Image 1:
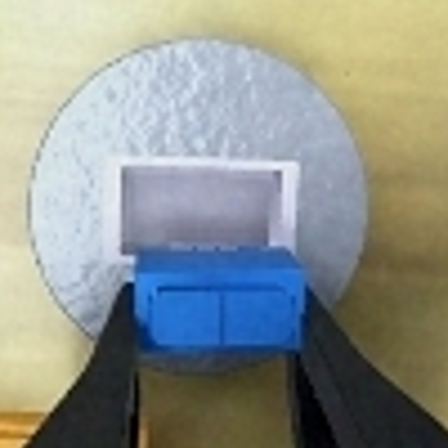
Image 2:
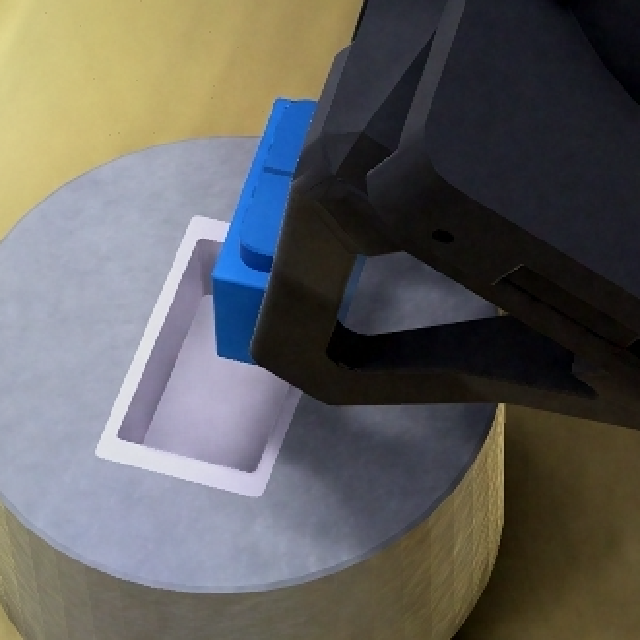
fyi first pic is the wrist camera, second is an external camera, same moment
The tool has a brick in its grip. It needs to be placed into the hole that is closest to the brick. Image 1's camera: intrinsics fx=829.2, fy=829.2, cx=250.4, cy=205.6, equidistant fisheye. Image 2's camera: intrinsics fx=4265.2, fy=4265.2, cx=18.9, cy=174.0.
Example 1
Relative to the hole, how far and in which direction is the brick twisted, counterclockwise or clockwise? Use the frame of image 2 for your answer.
It's twisted 2° counterclockwise.
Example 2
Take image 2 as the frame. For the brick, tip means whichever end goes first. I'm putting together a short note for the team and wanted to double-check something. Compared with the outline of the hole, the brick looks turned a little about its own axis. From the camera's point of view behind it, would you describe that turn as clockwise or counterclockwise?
Counterclockwise
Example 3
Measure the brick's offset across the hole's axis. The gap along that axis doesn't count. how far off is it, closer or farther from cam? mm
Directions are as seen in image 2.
closer, 2.9 mm
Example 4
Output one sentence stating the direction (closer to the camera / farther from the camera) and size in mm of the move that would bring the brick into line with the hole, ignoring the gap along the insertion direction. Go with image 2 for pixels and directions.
Move it 2.9 mm farther from the camera.
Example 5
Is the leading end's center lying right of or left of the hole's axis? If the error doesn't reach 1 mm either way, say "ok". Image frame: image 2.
Right
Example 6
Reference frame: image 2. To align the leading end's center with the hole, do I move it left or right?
Left
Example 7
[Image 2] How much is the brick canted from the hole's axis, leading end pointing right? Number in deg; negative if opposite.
-1
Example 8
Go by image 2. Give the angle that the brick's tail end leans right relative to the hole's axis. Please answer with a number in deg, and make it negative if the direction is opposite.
1
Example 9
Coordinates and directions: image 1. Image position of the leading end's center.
(212,284)
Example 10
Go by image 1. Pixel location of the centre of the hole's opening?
(200,212)
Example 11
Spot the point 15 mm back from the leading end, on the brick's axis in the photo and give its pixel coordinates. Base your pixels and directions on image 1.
(218,305)
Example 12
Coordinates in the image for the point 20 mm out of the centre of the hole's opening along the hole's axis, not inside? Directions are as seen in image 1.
(207,227)
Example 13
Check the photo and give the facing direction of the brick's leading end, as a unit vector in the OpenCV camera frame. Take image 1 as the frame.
[-0.12, -0.17, 0.98]
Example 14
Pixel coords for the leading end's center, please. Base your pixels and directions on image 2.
(301,277)
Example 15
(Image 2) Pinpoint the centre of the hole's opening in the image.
(226,353)
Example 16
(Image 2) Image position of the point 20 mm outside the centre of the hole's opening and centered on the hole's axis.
(218,272)
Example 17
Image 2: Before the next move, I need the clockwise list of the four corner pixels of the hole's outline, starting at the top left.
(198,236), (334,269), (254,474), (115,438)
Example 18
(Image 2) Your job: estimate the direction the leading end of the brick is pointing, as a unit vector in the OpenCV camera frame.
[0.07, 0.59, 0.80]
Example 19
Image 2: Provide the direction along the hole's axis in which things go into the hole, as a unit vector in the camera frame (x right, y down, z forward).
[0.09, 0.60, 0.80]
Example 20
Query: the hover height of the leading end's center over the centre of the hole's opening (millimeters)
21.3
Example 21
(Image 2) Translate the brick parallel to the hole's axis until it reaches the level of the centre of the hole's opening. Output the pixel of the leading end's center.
(307,363)
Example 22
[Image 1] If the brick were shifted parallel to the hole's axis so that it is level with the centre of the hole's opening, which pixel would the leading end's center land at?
(205,262)
